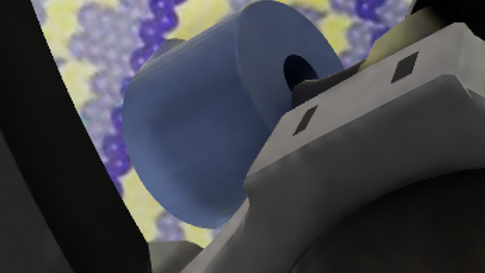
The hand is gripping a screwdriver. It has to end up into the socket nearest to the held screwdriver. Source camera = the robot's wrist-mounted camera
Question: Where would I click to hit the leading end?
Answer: (309, 112)

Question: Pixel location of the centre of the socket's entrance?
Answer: (303, 81)

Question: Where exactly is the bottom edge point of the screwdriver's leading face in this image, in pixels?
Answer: (323, 139)

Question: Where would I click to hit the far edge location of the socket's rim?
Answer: (317, 75)

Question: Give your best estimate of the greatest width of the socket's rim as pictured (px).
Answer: 61 px

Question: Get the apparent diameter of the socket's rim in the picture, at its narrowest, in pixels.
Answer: 31 px

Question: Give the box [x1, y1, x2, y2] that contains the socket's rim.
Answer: [283, 54, 323, 109]

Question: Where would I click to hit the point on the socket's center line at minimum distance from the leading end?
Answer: (312, 76)

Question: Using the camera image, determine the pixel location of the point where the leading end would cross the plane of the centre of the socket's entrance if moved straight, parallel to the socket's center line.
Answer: (299, 117)

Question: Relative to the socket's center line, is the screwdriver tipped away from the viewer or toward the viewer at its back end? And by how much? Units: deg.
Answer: Away, 2°

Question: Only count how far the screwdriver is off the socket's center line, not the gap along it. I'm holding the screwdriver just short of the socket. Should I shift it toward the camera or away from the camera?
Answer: I should shift it away from the camera.

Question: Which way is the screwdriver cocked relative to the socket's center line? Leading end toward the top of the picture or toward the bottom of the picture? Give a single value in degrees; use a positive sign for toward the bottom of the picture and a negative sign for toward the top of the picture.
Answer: 1

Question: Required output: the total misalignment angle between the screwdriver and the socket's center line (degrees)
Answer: 2°
